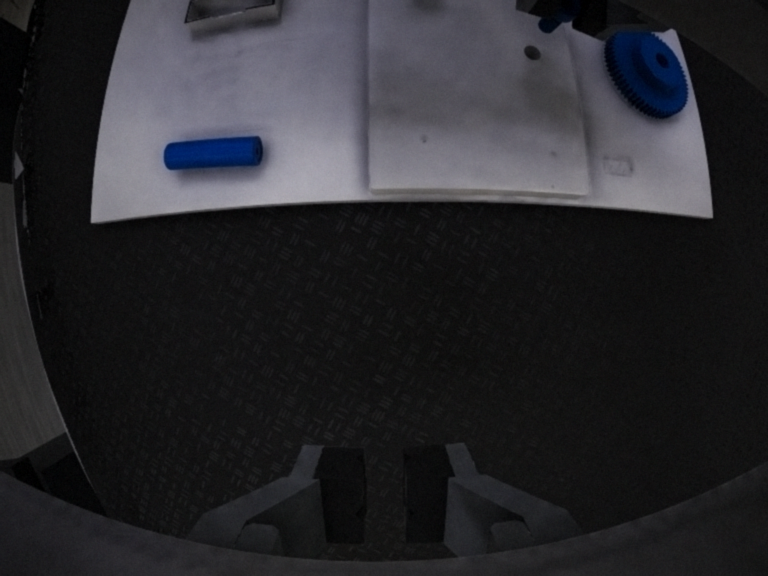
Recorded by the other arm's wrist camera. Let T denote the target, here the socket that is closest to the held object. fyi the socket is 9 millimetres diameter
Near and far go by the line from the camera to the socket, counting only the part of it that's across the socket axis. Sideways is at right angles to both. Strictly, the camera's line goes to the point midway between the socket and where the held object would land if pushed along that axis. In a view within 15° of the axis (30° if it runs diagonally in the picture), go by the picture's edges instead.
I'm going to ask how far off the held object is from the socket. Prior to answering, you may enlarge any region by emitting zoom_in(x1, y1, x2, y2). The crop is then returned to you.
zoom_in(480, 0, 580, 100)
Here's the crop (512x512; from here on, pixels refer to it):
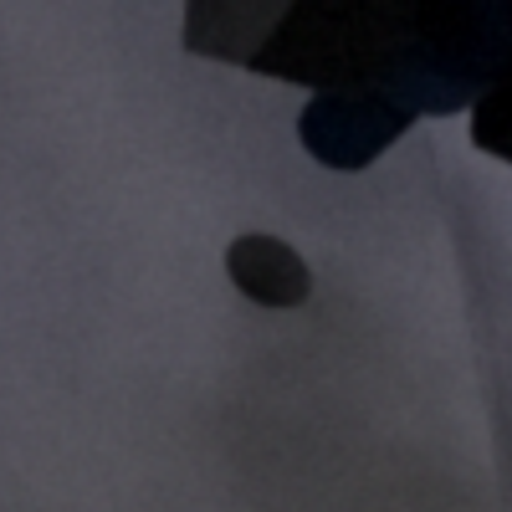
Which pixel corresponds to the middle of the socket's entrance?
(269, 270)
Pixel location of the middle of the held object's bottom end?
(338, 133)
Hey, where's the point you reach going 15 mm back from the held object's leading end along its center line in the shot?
(394, 75)
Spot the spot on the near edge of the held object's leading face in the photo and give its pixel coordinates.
(318, 161)
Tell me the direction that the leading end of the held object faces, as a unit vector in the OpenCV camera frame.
[0.06, -0.29, 0.96]
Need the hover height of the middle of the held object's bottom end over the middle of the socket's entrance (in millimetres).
16.5
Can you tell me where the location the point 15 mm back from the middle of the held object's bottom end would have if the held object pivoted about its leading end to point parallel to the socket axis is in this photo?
(399, 46)
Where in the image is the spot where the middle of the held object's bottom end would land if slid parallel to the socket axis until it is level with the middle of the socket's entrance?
(278, 220)
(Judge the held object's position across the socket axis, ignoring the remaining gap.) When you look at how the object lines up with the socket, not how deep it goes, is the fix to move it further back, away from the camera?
No
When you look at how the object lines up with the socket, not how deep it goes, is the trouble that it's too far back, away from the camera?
Yes
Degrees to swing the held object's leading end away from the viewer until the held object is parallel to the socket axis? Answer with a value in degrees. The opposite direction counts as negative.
-13
